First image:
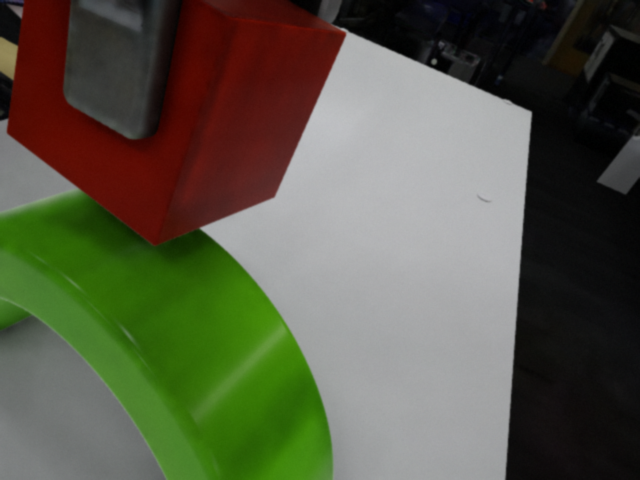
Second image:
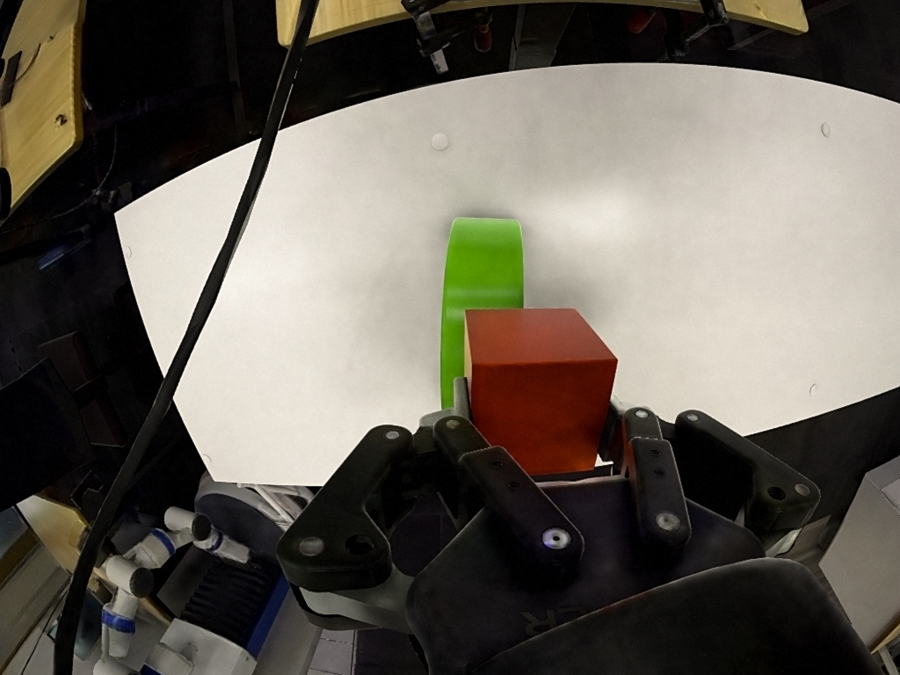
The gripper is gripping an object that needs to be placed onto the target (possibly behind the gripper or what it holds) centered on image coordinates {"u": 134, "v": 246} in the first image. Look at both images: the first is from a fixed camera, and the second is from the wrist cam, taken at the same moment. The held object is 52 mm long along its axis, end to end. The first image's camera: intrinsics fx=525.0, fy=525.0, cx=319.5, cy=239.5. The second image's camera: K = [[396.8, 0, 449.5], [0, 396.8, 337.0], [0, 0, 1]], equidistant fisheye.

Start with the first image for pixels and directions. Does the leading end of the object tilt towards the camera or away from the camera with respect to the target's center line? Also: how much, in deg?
towards, 3 degrees
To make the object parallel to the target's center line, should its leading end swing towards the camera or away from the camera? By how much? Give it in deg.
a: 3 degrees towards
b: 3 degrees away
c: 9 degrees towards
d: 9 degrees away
b
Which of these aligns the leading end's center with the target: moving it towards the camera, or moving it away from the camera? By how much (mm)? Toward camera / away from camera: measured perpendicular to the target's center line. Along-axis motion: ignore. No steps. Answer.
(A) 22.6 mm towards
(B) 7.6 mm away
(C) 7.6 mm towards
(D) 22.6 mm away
A
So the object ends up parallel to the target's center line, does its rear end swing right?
no
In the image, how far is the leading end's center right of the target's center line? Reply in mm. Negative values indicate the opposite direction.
2.0
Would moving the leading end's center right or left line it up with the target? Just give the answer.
left
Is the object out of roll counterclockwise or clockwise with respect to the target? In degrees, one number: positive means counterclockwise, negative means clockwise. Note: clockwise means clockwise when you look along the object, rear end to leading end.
1
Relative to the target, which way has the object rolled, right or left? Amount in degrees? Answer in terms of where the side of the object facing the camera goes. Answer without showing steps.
right, 1 degree
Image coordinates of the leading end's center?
(154, 169)
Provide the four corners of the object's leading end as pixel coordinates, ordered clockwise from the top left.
(4, 133), (154, 116), (275, 198), (154, 247)
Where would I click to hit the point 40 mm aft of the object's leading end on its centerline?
(195, 25)
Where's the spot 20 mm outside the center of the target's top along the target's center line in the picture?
(144, 178)
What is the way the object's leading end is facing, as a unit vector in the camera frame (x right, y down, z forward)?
[-0.39, 0.79, 0.47]
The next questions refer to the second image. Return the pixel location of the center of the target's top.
(479, 374)
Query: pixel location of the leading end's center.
(518, 358)
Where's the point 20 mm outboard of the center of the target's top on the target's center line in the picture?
(478, 394)
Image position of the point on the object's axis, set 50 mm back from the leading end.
(540, 421)
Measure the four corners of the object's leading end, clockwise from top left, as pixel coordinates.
(464, 308), (575, 307), (563, 401), (464, 405)
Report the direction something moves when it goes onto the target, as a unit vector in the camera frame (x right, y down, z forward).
[0.11, -0.36, 0.93]
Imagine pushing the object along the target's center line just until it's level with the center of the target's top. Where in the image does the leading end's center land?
(517, 351)
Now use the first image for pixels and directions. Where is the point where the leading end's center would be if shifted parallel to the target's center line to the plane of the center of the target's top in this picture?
(150, 197)
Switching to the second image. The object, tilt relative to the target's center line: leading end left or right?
left
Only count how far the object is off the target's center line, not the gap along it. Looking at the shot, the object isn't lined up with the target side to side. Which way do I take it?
Left
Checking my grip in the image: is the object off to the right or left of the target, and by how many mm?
Right, 18.7 mm
